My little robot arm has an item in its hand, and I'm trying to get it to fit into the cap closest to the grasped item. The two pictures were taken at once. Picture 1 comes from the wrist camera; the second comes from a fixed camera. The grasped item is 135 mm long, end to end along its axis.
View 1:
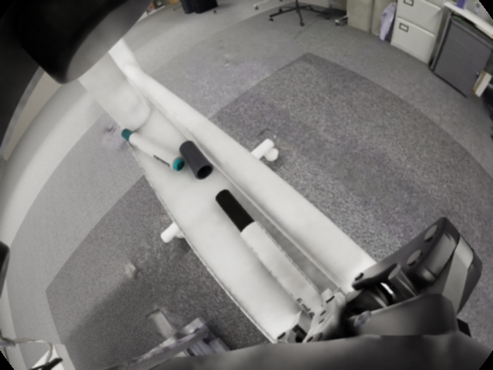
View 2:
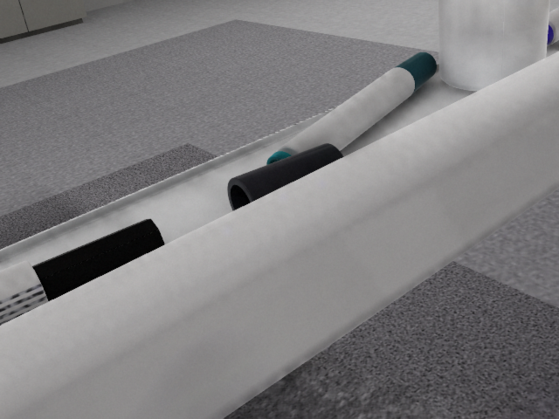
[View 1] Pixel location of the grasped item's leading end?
[222, 195]

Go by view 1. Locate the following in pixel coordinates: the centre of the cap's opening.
[204, 171]

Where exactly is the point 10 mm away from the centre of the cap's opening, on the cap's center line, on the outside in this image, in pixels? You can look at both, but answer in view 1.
[209, 178]

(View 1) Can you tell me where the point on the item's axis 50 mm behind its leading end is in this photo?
[258, 239]

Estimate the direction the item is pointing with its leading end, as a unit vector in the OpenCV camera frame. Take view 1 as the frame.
[-0.60, -0.65, 0.46]

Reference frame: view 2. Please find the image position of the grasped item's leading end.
[155, 237]

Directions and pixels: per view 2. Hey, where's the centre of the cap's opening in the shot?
[242, 205]

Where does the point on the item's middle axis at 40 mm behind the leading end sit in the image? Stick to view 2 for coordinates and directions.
[33, 290]

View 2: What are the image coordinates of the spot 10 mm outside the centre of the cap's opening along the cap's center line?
[217, 215]

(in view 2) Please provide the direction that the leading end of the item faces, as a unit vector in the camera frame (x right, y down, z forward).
[0.81, -0.37, 0.46]

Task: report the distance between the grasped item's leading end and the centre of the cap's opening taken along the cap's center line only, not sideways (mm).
32.8 mm

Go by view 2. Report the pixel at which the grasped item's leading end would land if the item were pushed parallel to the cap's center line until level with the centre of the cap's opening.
[242, 200]

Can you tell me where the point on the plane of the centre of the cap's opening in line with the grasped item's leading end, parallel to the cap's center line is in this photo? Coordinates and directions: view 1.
[203, 170]

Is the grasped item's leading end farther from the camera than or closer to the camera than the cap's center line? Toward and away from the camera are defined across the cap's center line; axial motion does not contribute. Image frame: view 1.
closer

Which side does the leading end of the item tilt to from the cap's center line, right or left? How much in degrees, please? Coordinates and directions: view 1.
left, 1 deg
